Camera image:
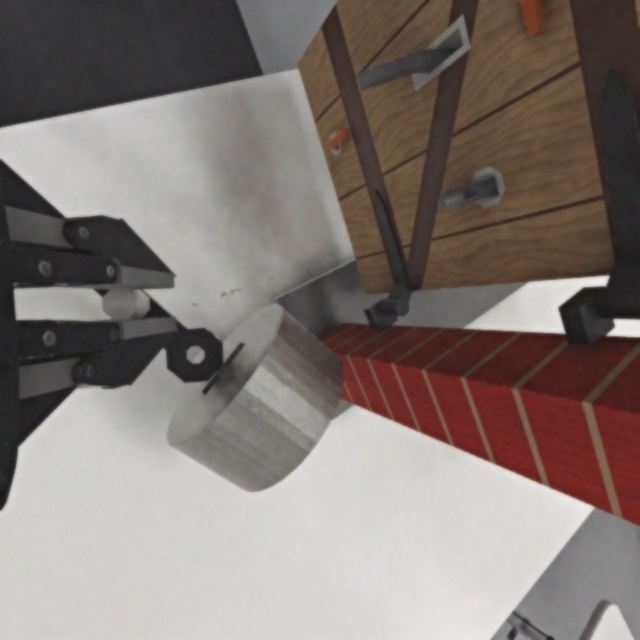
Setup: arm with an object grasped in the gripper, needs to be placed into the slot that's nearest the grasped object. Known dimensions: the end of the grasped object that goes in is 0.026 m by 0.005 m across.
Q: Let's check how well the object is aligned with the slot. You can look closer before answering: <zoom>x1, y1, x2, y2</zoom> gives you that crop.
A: <zoom>50, 270, 300, 520</zoom>
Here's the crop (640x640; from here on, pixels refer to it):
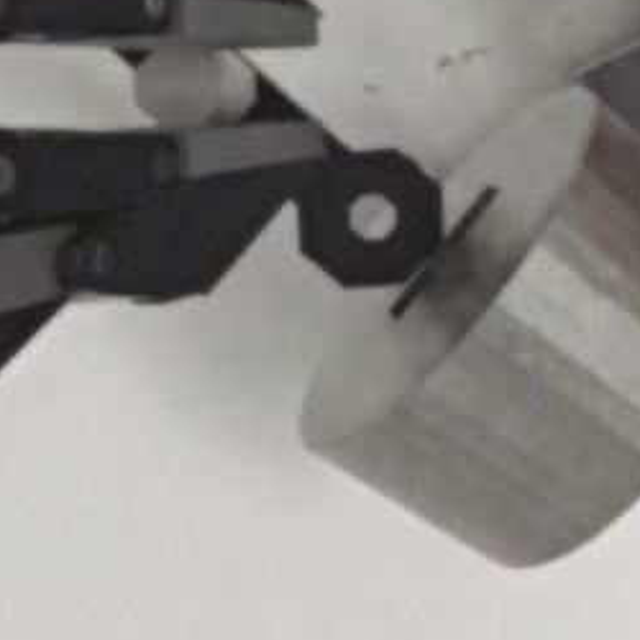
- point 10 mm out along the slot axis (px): (403,219)
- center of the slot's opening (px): (444,250)
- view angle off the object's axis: 86°
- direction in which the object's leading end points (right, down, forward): [0.71, 0.68, 0.18]
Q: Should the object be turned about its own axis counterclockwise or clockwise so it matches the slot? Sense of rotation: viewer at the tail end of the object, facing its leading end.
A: counterclockwise
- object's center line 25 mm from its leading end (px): (323,174)
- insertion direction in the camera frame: [0.69, 0.63, 0.36]
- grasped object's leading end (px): (424,261)
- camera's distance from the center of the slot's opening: 19.0 cm
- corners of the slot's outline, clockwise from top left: (487,184), (501,188), (396,322), (387,311)
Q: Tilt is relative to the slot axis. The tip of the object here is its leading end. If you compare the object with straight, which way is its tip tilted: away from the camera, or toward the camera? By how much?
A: Toward the camera, 10 degrees
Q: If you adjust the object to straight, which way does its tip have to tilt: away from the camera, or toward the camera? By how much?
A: Away from the camera, 10 degrees
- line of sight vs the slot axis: 76°
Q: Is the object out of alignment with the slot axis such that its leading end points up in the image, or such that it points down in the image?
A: down
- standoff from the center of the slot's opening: 1.9 mm
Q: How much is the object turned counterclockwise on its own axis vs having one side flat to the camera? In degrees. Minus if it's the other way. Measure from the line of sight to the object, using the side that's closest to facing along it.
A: -10
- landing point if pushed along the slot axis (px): (432,267)
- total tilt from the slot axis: 10°
